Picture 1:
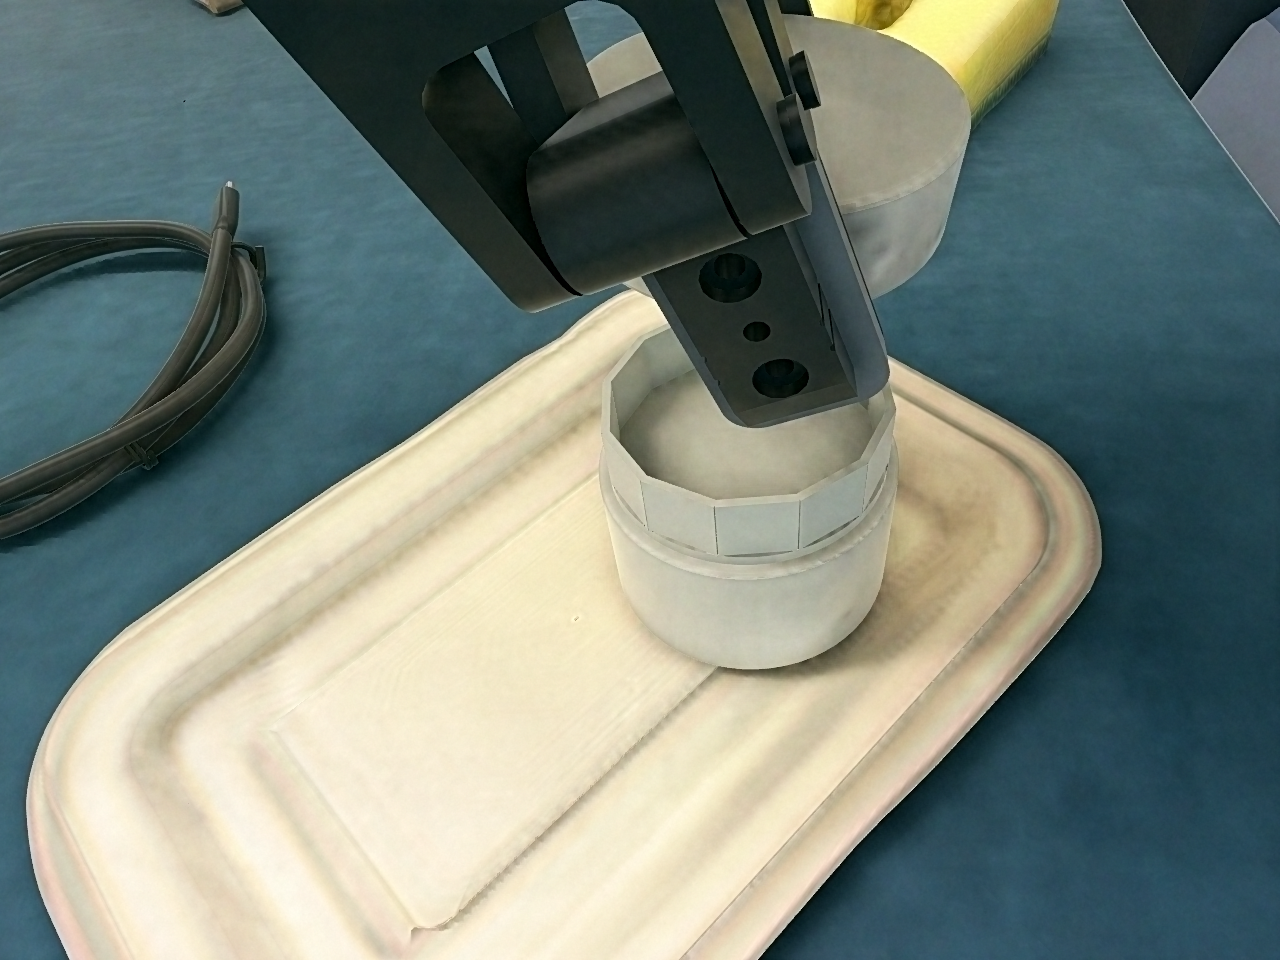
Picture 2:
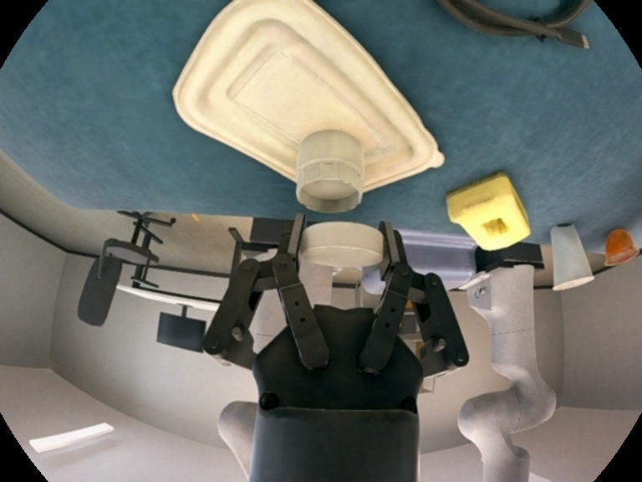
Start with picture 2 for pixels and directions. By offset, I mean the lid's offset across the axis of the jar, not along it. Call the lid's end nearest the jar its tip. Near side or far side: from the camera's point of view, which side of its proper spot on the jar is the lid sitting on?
Far side

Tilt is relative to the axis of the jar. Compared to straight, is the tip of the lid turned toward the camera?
Yes

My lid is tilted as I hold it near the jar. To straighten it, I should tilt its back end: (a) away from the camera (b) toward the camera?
b

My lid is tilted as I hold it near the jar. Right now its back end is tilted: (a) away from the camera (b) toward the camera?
a

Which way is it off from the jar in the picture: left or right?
Right

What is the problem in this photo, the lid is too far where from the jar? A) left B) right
B

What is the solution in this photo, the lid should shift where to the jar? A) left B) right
A
